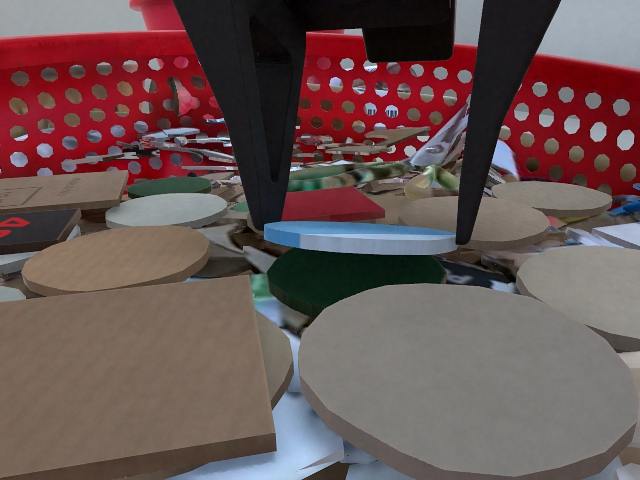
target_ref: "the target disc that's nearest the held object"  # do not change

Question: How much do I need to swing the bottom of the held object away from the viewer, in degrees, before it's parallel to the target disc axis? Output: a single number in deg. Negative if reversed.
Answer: 15

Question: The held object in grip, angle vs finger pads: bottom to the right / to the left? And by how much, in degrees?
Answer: 0°

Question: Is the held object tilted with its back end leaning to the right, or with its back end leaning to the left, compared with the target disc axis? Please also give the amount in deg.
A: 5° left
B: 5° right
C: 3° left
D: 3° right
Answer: D

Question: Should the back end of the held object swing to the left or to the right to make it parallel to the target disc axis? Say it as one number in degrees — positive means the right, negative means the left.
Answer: -3
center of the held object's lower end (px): [357, 241]
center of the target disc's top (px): [356, 267]
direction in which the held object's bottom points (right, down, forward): [-0.05, 0.99, 0.11]
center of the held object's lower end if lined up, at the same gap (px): [357, 242]
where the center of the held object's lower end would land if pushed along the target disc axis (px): [357, 266]
